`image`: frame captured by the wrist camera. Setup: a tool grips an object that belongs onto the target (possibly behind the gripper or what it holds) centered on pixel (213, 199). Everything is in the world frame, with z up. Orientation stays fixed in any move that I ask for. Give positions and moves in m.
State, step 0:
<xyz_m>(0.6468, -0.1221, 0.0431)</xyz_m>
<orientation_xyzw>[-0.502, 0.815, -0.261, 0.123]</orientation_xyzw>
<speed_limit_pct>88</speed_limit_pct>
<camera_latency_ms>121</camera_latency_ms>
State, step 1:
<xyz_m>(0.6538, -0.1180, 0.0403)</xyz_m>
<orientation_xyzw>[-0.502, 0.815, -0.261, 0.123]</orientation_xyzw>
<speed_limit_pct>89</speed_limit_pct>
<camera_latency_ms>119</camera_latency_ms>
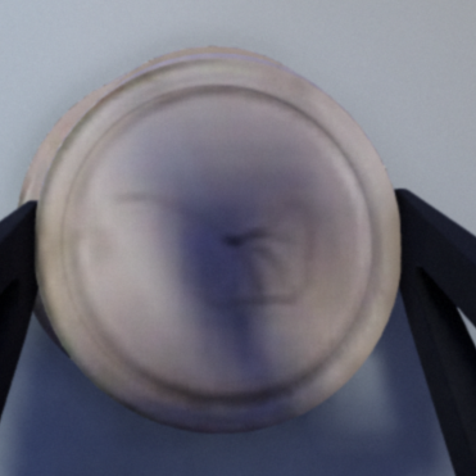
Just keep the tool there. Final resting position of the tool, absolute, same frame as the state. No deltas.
(0.6538, -0.1180, 0.0403)
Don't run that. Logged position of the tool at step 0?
(0.6468, -0.1221, 0.0431)
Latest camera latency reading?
119 ms
